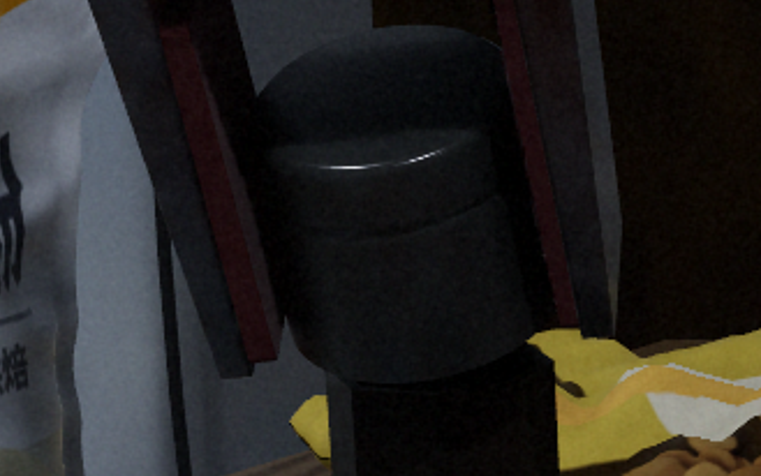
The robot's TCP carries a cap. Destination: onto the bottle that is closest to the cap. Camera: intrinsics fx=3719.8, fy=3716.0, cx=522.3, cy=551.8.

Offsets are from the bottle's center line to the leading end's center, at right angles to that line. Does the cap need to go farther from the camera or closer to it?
Farther from the camera, by 5.7 mm.
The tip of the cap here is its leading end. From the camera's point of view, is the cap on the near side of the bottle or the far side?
The near side.
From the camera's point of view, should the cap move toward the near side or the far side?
Toward the far side.
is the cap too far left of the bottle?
yes
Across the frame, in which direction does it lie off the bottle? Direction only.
left
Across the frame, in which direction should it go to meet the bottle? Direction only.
right
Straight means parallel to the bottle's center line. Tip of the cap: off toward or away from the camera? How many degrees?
Away, 20°
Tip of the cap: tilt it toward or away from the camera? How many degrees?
Toward, 20°
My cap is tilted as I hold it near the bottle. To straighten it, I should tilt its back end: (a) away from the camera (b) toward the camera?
a
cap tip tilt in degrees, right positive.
8
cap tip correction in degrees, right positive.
-8
